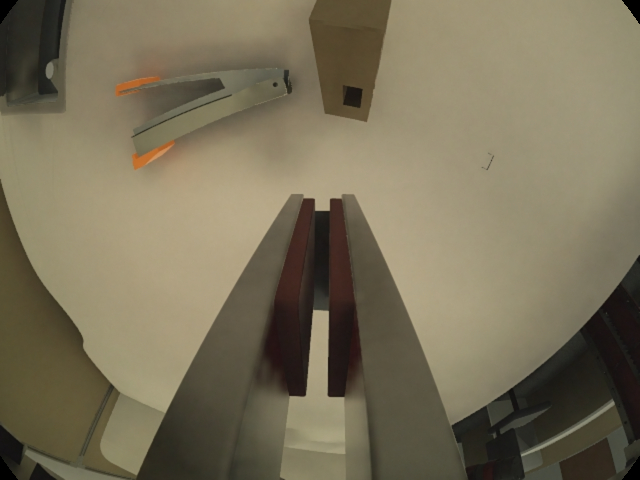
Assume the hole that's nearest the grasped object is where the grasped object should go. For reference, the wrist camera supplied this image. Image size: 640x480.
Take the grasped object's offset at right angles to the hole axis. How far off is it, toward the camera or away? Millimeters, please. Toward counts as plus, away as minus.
-4.7 mm

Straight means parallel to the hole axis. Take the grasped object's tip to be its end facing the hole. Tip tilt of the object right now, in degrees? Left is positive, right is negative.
+13°

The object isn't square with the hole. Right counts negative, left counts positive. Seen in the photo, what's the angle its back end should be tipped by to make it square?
13°
